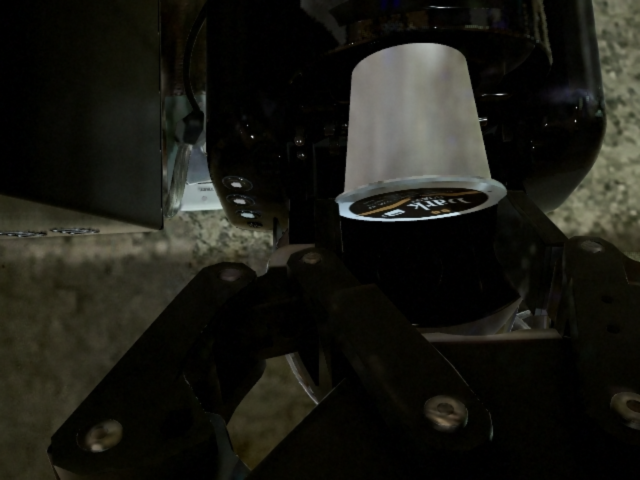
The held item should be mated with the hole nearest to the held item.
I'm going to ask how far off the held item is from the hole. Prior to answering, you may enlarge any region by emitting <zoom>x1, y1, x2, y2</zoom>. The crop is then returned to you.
<zoom>200, 0, 540, 340</zoom>
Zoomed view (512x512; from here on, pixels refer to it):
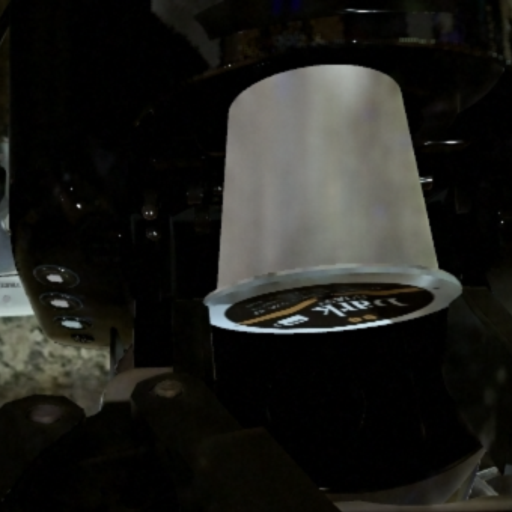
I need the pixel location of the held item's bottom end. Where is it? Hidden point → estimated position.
(313, 108)
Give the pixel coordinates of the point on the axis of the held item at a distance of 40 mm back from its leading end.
(326, 293)
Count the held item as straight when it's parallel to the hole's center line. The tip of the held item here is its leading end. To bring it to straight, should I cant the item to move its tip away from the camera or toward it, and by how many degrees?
Tip toward the camera, 5°
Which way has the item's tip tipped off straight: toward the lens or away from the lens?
Away from the lens, by 5°.
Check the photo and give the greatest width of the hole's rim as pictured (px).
194 px
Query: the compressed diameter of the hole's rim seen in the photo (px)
64 px
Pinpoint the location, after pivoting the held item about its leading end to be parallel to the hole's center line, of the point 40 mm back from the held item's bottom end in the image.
(325, 296)
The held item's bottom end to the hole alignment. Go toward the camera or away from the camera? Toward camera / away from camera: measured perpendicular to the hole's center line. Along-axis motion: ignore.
away
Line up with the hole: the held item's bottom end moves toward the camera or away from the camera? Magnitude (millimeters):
away, 29.5 mm
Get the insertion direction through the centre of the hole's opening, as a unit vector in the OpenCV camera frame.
[-0.05, -1.00, 0.07]
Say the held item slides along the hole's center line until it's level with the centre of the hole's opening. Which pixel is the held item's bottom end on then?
(312, 89)
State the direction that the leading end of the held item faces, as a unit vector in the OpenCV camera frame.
[-0.04, -0.99, 0.16]
